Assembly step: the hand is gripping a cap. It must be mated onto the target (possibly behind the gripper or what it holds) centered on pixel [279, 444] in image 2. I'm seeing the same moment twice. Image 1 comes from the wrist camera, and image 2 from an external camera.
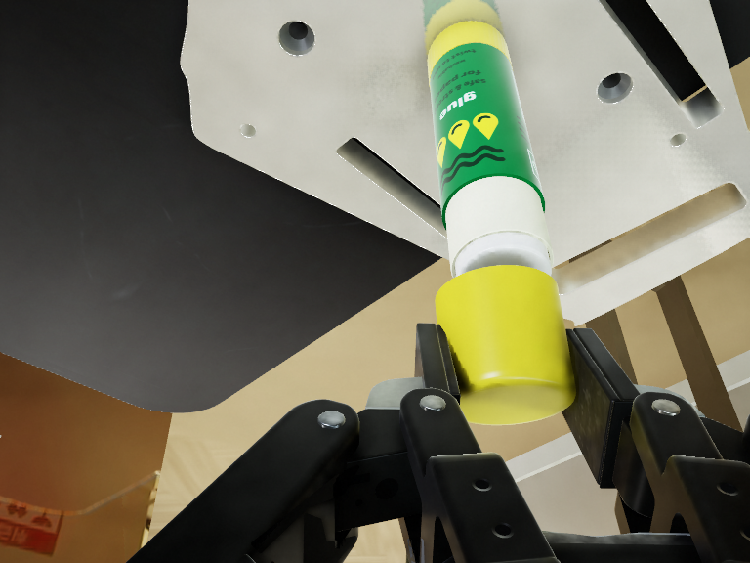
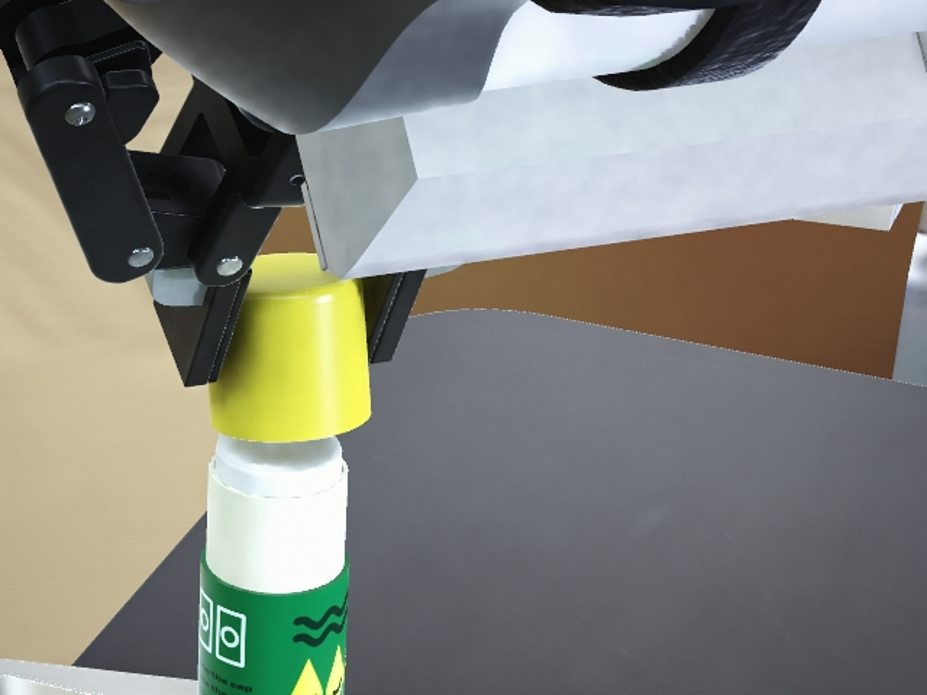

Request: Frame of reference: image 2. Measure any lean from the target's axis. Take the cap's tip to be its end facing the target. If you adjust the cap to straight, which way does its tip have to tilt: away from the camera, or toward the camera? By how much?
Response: Away from the camera, 9 degrees
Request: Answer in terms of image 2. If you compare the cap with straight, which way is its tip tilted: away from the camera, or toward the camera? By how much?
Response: Toward the camera, 9 degrees
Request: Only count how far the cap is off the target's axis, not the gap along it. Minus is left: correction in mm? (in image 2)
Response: -2 mm
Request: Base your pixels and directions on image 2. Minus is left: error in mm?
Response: 2 mm
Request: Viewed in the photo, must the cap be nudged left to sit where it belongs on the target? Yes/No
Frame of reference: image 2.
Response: Yes
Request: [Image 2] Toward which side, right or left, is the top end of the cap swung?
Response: left
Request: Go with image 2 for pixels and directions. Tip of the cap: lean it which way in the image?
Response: Left
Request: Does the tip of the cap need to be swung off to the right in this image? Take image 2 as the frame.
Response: No.
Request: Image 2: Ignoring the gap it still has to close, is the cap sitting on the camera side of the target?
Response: No
